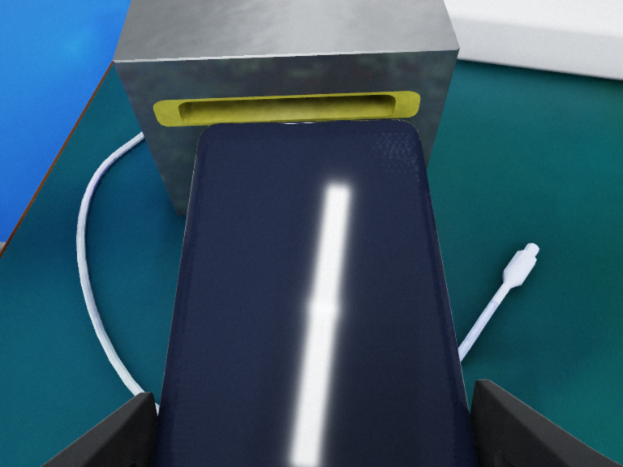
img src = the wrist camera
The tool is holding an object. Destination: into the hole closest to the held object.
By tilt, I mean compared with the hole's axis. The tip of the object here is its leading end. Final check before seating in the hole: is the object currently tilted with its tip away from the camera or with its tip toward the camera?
It is tilted with its tip 3° toward the camera.
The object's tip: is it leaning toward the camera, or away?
toward
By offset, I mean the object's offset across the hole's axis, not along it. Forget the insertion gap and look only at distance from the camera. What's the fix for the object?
Move it toward the camera.
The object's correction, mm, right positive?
-7.1 mm
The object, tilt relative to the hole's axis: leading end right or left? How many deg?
right, 1 deg
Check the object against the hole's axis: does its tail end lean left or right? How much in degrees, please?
left, 1 deg
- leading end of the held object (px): (308,127)
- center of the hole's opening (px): (287,109)
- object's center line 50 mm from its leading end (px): (310,256)
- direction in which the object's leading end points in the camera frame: [-0.01, -0.85, 0.52]
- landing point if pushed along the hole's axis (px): (308,113)
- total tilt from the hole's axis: 3 deg
